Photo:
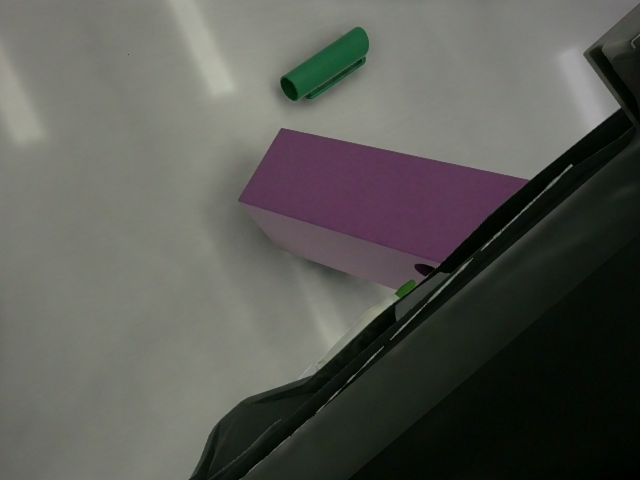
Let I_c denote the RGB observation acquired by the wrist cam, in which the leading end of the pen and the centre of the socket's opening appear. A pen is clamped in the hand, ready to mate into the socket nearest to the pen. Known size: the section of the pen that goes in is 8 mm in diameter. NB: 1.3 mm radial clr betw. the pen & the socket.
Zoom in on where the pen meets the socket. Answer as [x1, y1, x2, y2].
[370, 210, 480, 320]
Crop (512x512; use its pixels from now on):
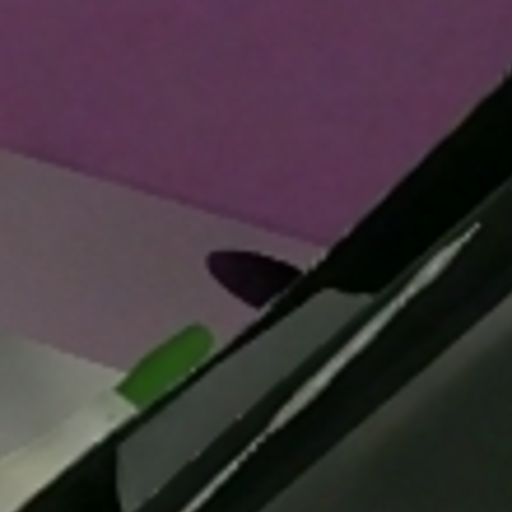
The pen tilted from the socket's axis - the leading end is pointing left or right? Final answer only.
Right
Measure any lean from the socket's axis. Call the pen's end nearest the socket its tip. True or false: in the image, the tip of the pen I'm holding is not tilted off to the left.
True
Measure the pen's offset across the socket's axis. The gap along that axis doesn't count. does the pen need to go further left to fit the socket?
no
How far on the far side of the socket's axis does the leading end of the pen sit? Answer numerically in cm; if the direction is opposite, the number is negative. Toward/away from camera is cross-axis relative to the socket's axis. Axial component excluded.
-0.51
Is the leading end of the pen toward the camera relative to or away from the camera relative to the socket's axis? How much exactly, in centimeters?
Toward, 0.51 cm
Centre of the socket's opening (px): [284, 293]
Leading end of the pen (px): [207, 328]
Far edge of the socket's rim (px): [272, 318]
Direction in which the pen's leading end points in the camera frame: [0.69, -0.69, 0.24]
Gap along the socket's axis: 0.58 cm
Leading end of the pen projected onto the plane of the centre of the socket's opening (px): [245, 245]
